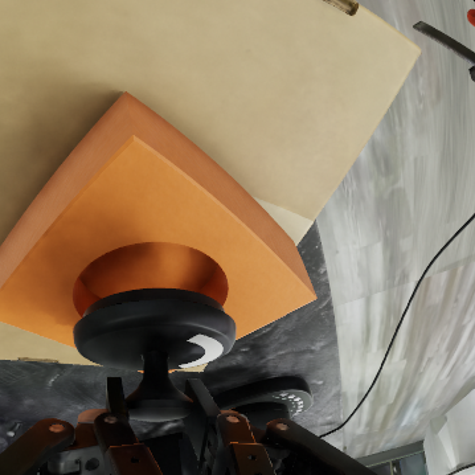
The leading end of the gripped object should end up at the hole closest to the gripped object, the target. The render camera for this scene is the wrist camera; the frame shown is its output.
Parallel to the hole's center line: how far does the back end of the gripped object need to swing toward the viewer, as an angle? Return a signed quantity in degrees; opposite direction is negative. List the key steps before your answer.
If it were straight, the gripped object would be seen about 56° from end-on
It's seen about 68° from end-on
Its back end leans 68 - 56 = 12° away from the viewer, so its leading end points toward the viewer
So: 12
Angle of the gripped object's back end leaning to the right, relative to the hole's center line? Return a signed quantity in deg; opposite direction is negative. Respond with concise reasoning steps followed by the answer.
Leading end at x=154, y=320
30 mm back along its center line: x=156, y=382
If it were straight, that would be at x=158, y=377
The difference has a component of 3.1 px to the left
At about 2.26 px/mm, that's 3.1 / 2.26 = 1.4 mm
Its back end leans asin(1.4 / 30) = 3° that way, so its leading end points to the right
So: -3
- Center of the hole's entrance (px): x=151, y=298
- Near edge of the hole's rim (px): x=145, y=242
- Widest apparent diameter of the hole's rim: 156 px
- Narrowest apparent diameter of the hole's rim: 97 px
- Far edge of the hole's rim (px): x=154, y=339
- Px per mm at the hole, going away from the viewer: 1.2
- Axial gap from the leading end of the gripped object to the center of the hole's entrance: 12.4 mm
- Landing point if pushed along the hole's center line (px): x=152, y=299
